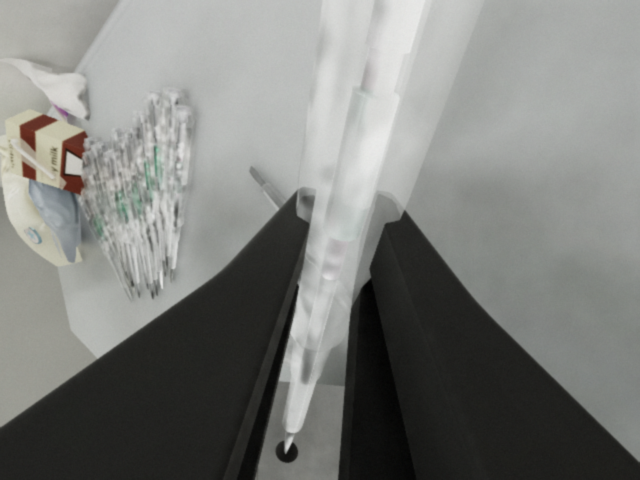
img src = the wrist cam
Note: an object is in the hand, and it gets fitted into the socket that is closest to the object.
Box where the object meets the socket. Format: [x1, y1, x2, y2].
[230, 350, 360, 480]
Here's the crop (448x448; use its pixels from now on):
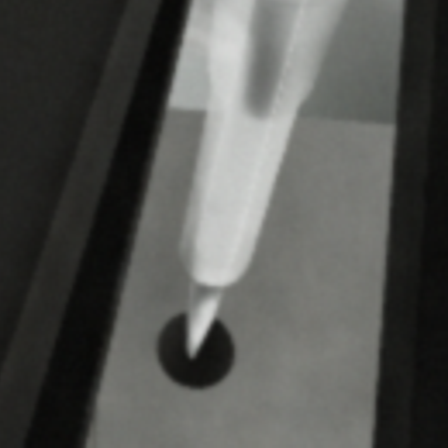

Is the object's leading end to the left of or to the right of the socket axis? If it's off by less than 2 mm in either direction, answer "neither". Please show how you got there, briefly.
Leading end at (194, 333), socket at (195, 349)
Gap along the axis ≈ 2.3 mm
Pushed straight in, it lands at (190, 348)
Its miss has a component of 5.4 px to the left
Scale that way ≈ 10.88 px/mm
Offset = 5.4 / 10.88 = 0.5 mm
=> neither

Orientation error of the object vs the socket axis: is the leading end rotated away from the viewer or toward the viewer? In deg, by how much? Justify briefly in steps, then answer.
If it were straight, the object would be seen about 33° from end-on
It's seen about 22° from end-on
Its rear end leans 33 - 22 = 11° toward the viewer, so its leading end points away from the viewer
=> away, 11°

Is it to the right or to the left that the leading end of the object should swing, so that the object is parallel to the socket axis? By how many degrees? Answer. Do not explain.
left, 1°

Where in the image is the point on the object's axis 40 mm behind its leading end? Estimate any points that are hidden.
(252, 101)

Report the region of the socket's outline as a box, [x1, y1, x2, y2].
[156, 311, 234, 389]

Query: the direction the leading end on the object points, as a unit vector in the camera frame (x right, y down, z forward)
[-0.16, 0.76, 0.62]

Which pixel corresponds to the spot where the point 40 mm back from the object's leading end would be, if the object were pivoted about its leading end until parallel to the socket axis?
(285, 18)

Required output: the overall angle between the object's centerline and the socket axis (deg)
11°
